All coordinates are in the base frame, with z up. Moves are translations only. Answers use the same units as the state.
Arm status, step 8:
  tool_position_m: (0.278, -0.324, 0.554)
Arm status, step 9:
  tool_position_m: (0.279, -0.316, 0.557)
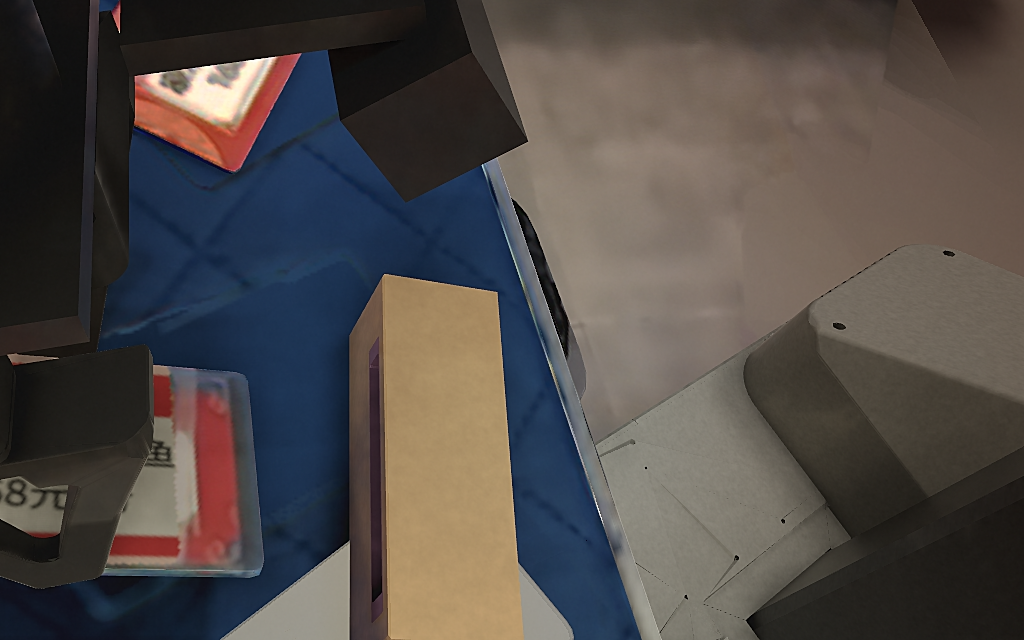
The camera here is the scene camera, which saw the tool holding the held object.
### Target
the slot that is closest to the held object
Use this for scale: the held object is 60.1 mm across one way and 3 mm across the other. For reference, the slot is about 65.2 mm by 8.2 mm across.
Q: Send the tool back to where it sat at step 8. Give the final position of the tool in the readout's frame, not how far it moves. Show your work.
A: Now at (0.279, -0.316, 0.557)
Move by (-0.001, -0.008, -0.003)
x: 0.279 - 0.001 = 0.278
y: -0.316 - 0.008 = -0.324
z: 0.557 - 0.003 = 0.554
So: (0.278, -0.324, 0.554)
